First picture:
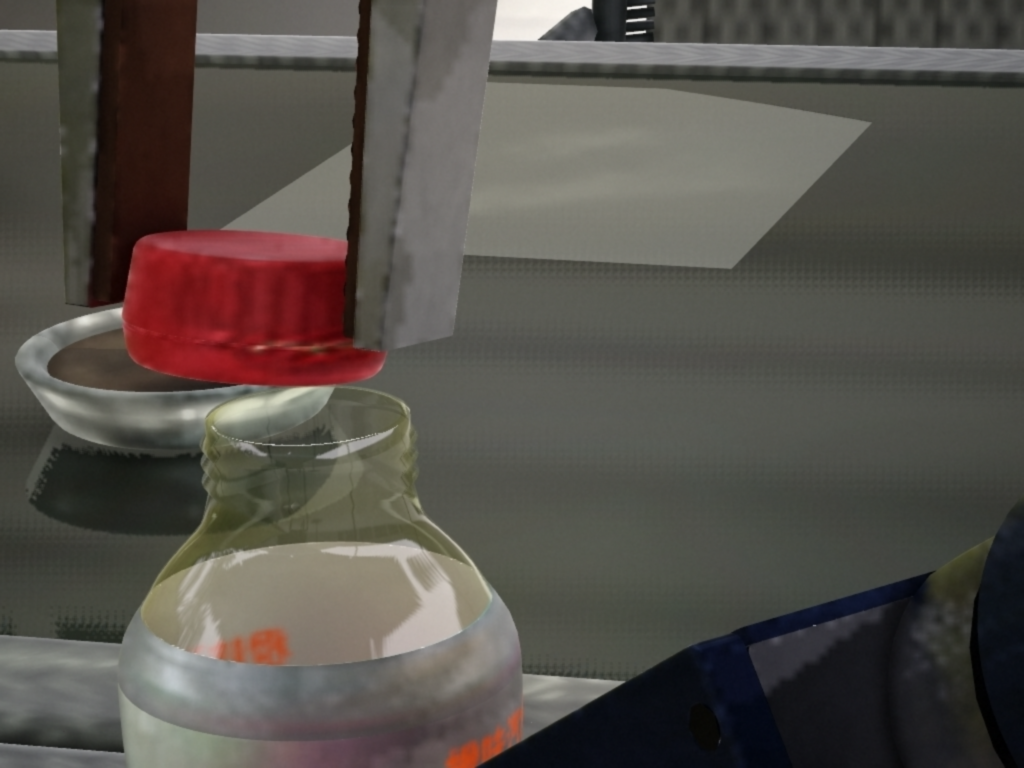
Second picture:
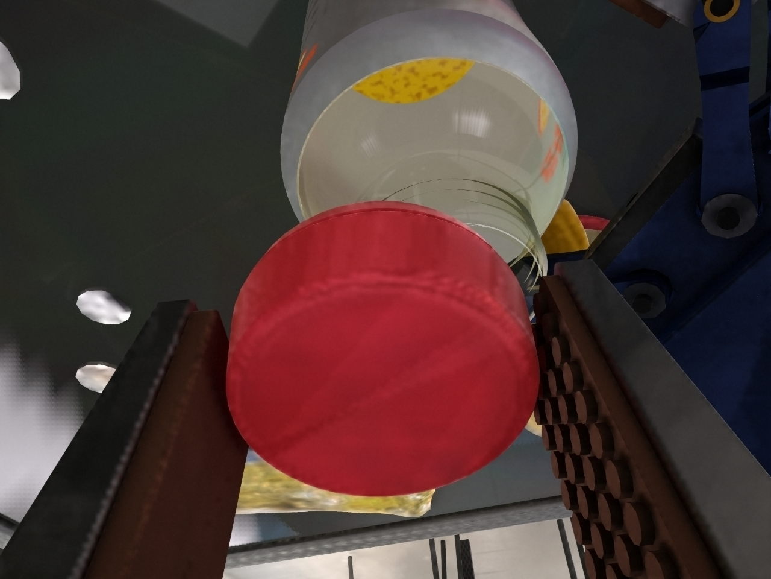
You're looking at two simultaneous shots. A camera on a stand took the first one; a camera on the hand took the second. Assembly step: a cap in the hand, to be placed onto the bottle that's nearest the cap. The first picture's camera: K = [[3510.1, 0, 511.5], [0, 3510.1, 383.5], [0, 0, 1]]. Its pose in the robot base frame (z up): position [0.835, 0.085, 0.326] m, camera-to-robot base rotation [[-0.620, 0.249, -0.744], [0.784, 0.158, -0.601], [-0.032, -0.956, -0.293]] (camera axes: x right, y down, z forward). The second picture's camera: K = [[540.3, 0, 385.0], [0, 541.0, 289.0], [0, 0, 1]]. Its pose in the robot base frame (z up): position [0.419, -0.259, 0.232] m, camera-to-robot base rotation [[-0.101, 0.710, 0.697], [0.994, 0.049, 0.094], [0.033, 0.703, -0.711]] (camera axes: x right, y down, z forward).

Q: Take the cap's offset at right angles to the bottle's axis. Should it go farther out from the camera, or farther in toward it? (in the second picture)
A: Farther out from the camera, 4 mm.
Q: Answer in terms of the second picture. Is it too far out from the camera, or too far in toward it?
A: Too far in toward the camera, 4 mm.
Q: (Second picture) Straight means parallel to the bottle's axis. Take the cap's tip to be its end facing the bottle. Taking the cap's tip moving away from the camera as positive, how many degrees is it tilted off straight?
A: 10°
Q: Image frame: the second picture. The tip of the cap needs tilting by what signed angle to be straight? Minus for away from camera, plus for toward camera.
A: +10°
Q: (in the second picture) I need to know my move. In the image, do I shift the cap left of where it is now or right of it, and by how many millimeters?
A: Right of it, 11 mm
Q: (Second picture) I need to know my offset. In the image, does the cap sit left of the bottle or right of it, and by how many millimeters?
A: Left of it, 11 mm
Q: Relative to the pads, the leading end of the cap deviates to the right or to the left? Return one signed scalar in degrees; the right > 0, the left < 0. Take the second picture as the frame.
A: 0
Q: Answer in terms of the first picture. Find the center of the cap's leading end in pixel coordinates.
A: (255, 366)
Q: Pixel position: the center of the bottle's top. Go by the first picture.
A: (307, 415)
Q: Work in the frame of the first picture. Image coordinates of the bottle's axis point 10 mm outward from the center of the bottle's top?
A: (304, 348)
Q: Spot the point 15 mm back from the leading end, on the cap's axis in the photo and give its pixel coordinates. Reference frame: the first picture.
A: (260, 264)
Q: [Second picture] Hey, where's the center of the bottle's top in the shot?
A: (449, 298)
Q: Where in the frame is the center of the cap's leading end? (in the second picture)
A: (379, 314)
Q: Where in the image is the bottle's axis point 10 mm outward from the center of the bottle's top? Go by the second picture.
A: (457, 349)
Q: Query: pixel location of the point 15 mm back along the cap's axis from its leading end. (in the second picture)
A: (383, 390)
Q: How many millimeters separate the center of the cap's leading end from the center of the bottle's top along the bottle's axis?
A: 5 mm
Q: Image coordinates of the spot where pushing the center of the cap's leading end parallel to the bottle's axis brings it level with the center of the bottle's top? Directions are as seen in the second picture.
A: (379, 289)
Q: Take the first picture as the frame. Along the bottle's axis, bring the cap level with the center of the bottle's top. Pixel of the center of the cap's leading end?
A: (256, 400)
